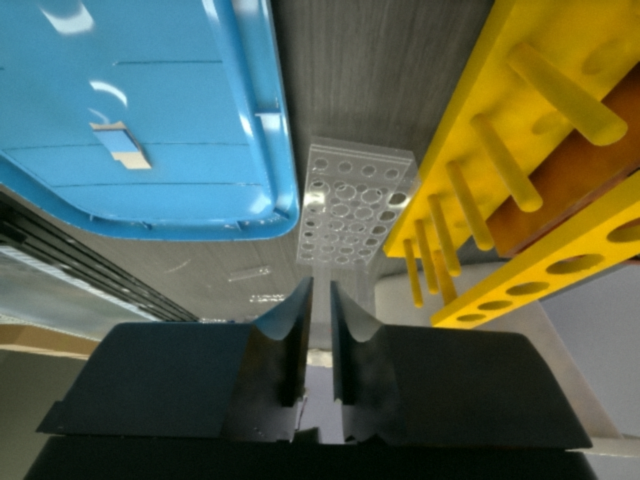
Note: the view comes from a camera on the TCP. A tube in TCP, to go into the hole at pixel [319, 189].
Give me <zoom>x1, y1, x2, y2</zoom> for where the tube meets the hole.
<zoom>270, 170, 370, 270</zoom>
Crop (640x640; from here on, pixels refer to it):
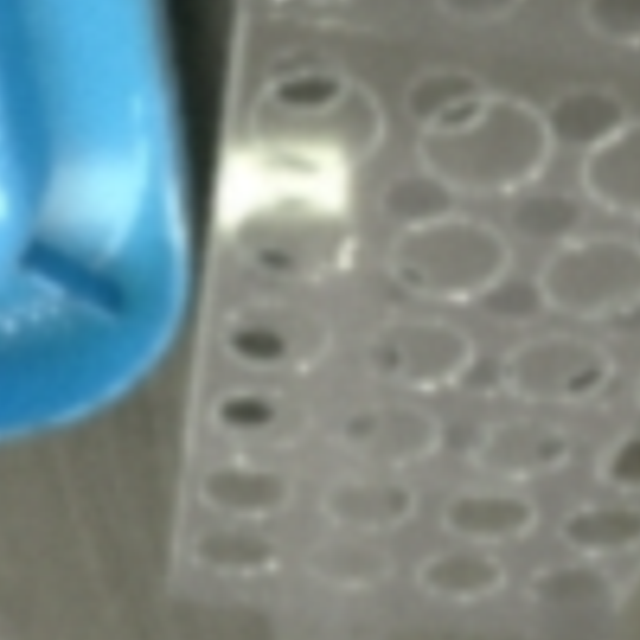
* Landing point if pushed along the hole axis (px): (340, 191)
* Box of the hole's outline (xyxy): [254, 78, 380, 171]
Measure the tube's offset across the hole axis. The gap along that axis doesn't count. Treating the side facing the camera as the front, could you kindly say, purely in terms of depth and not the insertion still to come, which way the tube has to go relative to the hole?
Toward the front
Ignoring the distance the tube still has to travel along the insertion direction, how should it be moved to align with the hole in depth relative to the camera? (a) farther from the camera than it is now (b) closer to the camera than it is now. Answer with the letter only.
b
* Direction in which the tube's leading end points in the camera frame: [0.02, -0.95, 0.32]
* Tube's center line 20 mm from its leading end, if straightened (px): (332, 373)
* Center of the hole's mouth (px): (317, 126)
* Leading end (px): (338, 230)
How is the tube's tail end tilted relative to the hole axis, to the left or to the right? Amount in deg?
1.4° right
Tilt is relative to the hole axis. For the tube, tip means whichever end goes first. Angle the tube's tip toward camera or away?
away
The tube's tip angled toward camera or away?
toward
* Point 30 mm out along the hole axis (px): (304, 345)
